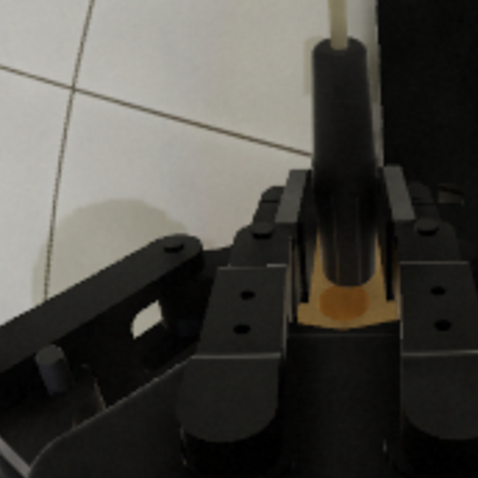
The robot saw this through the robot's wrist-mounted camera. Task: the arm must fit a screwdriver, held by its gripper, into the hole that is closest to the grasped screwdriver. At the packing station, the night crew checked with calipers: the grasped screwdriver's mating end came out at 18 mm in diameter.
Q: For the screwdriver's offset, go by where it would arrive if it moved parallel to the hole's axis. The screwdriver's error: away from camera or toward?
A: Toward the camera.
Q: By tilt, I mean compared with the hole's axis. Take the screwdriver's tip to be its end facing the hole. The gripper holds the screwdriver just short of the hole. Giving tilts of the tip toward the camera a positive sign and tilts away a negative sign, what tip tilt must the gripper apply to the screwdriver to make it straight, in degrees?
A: +7.6°
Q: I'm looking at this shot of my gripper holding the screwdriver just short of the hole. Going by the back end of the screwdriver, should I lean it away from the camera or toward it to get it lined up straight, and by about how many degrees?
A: Away from the camera, 7.6°
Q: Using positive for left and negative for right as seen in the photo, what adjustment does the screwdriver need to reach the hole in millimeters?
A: +2.4 mm
